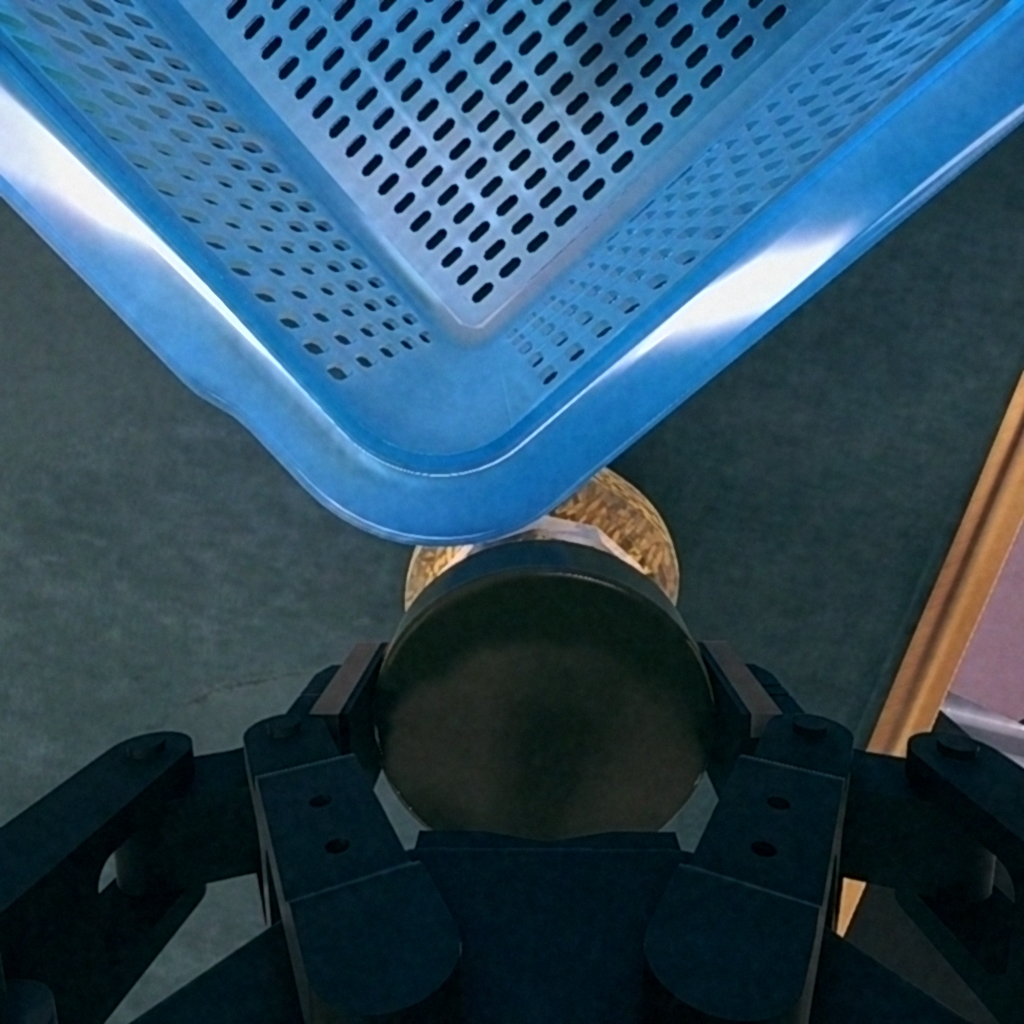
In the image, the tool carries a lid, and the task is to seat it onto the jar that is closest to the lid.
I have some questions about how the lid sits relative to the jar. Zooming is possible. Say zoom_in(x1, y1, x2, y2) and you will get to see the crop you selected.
zoom_in(360, 480, 790, 910)
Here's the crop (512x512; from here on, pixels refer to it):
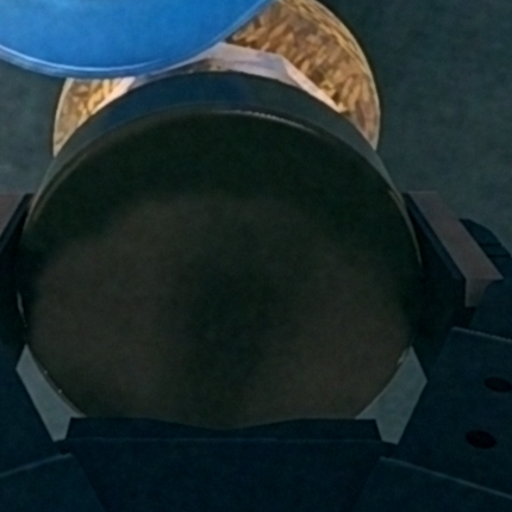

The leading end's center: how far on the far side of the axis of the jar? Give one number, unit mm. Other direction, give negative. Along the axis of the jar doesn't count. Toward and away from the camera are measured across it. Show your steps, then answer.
Leading end at x=215, y=241, jar at x=216, y=201
Gap along the axis ≈ 16.0 mm
Pushed straight on, it lands at x=215, y=203
Its miss has a component of 2.1 px away from the camera
Scale that way ≈ 4.78 px/mm
Offset = 2.1 / 4.78 = 0.4 mm
Answer: 0.4

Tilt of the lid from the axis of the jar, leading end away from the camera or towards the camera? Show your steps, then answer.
If it were straight, the lid would be seen about 27° from end-on
It's seen about 30° from end-on
Its tail end leans 30 - 27 = 3° away from the camera, so its leading end points towards the camera
Answer: towards

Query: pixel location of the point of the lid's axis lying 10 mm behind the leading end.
x=216, y=272

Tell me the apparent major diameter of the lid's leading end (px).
365

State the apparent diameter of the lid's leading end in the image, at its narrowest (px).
325

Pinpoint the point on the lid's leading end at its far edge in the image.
x=219, y=395

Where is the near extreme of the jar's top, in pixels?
x=213, y=59

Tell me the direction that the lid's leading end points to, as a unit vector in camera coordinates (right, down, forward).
[0.03, -0.28, 0.96]

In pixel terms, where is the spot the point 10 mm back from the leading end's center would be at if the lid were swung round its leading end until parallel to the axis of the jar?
x=216, y=269

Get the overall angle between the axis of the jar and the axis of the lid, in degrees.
3
